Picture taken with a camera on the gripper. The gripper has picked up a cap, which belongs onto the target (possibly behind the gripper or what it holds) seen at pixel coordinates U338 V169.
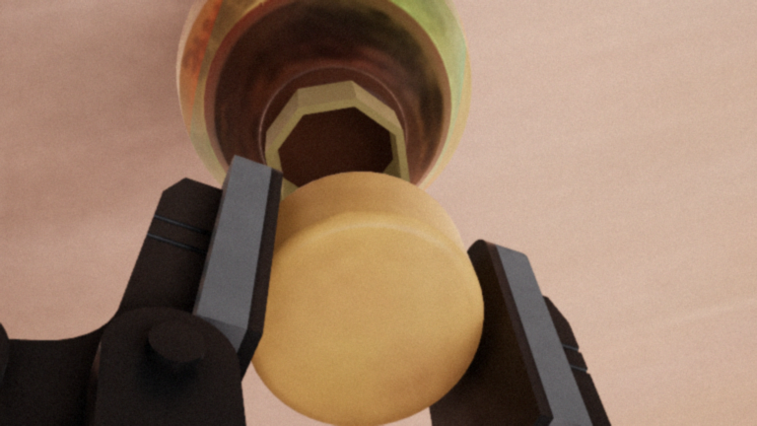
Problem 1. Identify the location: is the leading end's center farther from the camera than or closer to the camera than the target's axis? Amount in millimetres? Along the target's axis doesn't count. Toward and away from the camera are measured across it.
5.3 mm farther

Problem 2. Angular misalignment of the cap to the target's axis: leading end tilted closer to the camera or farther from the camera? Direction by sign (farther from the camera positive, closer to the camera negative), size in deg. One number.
1

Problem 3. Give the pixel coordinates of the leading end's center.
(356, 272)

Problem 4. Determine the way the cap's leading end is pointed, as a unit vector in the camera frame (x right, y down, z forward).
[-0.11, -0.36, 0.93]

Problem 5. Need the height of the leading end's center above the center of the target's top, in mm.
29.7

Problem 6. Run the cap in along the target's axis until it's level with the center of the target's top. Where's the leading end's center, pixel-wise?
(343, 197)
